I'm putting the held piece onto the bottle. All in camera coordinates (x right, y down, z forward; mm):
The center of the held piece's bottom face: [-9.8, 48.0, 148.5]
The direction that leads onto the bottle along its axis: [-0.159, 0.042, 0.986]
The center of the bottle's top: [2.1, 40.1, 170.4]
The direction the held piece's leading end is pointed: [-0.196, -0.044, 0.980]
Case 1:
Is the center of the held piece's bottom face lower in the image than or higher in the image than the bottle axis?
lower

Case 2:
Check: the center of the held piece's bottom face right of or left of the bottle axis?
left

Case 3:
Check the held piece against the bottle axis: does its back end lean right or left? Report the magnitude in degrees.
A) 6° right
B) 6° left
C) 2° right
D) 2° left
C

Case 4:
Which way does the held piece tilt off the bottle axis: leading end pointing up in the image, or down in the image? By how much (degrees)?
5° up
